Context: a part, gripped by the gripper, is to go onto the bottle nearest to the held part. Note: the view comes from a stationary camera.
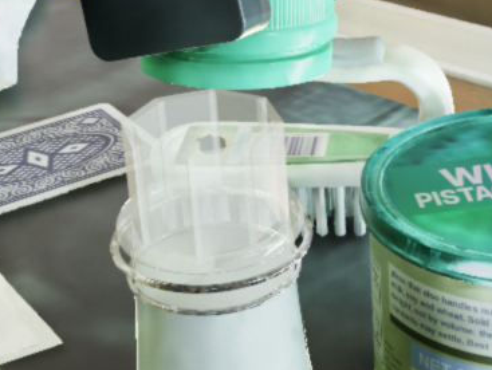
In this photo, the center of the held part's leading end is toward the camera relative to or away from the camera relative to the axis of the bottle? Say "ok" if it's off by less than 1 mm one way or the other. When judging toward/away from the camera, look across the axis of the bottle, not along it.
away

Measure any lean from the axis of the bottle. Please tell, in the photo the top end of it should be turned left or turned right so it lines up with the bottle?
left

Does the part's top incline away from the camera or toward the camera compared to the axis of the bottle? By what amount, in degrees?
away, 9°

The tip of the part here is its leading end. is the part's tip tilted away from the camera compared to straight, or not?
no

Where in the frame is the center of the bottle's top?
(201, 121)

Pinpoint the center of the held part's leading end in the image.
(236, 66)

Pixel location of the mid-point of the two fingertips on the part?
(238, 25)

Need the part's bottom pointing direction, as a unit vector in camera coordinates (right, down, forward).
[0.00, 0.97, 0.23]

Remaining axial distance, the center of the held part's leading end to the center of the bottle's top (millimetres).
4.9 mm

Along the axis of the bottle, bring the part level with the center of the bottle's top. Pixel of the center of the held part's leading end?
(238, 100)
